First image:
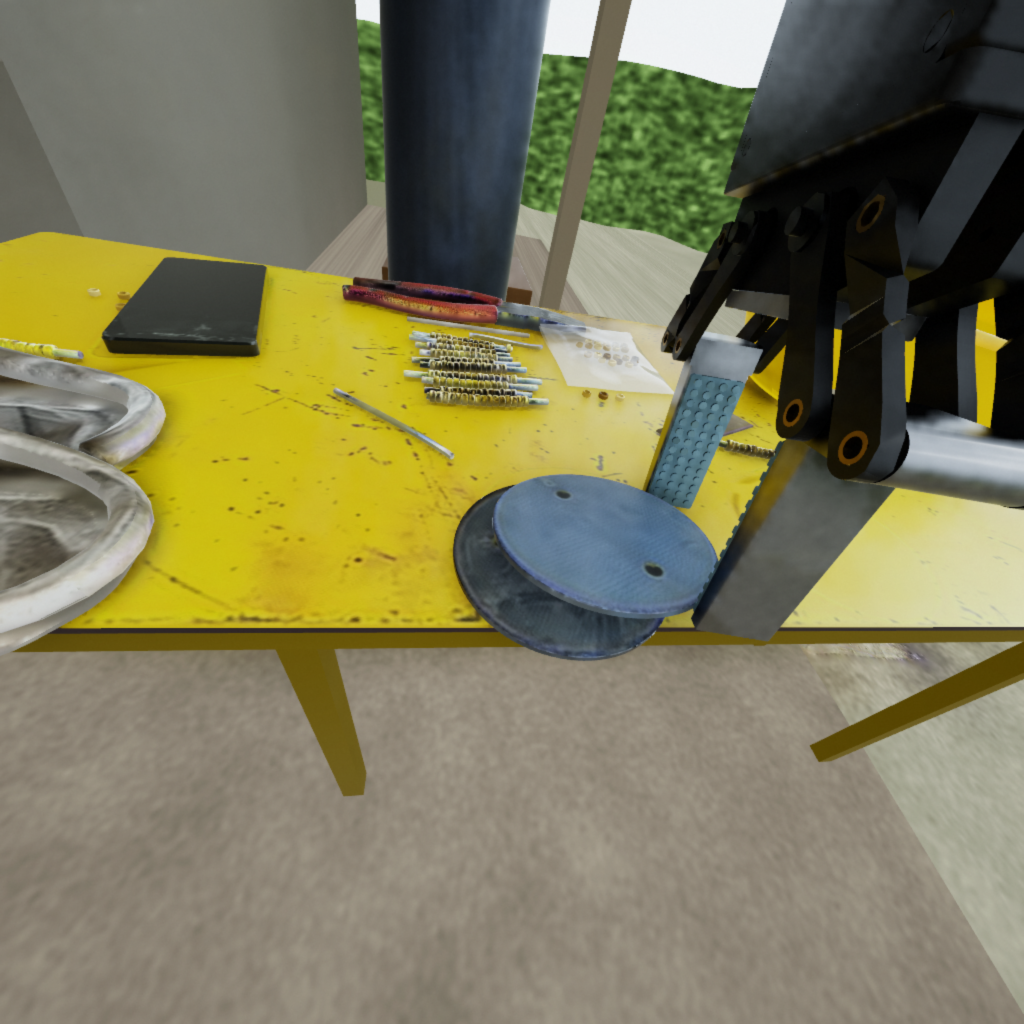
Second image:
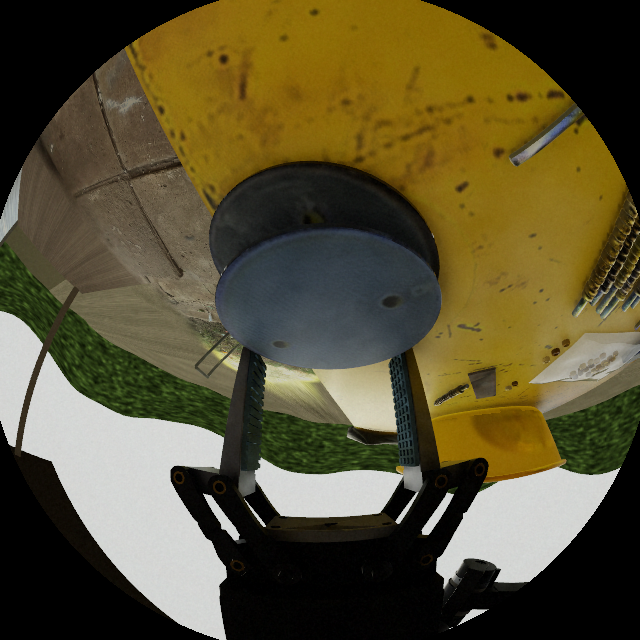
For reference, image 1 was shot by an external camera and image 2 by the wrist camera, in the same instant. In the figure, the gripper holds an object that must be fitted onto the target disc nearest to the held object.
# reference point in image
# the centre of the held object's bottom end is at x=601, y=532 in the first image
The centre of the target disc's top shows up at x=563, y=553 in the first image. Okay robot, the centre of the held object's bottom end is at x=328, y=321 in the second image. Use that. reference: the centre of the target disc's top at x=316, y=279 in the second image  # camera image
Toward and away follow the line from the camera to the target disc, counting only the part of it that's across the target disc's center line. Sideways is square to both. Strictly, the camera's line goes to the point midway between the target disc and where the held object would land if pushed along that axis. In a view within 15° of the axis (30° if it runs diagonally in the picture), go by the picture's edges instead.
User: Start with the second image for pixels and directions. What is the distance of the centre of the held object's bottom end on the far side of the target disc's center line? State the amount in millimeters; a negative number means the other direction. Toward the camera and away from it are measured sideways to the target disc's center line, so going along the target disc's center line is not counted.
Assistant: 12

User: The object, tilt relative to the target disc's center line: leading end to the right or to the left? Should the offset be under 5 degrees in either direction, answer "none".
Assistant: Left

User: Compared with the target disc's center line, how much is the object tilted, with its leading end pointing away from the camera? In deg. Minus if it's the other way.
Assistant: 4.5

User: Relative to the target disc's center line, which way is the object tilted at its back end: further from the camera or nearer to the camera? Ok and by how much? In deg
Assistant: Nearer, 4.5 degrees
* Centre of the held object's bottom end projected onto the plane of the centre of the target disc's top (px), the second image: x=332, y=302
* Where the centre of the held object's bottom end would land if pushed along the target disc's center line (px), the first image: x=594, y=548
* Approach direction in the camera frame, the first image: [-0.17, 0.72, 0.68]
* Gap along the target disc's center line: 9 mm

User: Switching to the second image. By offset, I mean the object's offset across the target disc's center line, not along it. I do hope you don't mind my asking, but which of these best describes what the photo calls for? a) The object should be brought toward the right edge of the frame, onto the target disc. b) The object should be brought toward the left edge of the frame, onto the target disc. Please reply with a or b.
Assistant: b
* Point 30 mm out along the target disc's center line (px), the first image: x=585, y=497
